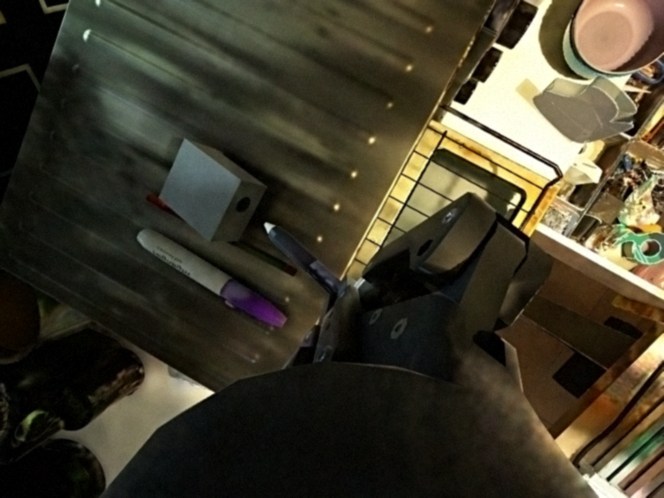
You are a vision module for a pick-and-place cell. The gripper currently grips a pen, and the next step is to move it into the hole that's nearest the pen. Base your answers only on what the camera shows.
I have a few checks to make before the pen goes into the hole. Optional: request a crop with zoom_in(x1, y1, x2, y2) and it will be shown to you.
zoom_in(210, 170, 310, 270)
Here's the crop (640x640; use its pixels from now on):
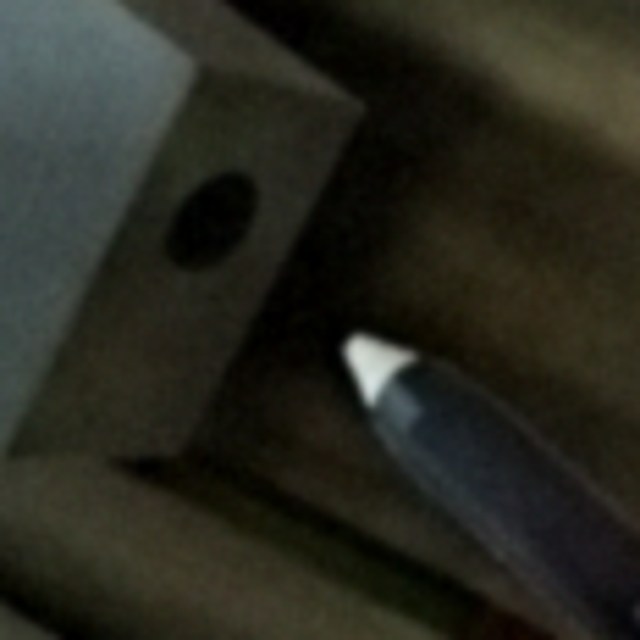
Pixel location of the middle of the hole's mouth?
(213, 222)
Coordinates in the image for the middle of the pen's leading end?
(353, 343)
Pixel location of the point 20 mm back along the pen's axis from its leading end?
(484, 464)
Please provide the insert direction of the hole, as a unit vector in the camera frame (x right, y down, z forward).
[-0.77, -0.57, 0.29]
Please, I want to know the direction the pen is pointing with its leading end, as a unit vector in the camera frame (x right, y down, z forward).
[-0.72, -0.61, 0.33]
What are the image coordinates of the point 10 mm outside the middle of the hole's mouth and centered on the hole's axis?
(280, 274)
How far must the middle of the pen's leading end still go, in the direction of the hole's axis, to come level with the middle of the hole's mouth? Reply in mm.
20.1 mm
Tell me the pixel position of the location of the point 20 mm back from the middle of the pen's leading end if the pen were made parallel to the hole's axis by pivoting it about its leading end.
(496, 456)
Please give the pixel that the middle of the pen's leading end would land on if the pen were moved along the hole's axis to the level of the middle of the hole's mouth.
(217, 237)
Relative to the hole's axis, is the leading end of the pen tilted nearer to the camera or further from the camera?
further
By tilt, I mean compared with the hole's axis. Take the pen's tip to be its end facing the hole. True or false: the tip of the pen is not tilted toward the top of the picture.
False
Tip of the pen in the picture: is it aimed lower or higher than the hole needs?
higher
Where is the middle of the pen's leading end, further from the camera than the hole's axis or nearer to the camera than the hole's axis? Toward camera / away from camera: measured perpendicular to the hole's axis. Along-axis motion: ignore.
further
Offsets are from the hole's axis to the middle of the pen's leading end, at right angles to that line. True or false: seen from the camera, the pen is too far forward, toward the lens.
False
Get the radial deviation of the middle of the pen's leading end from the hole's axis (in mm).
2.4
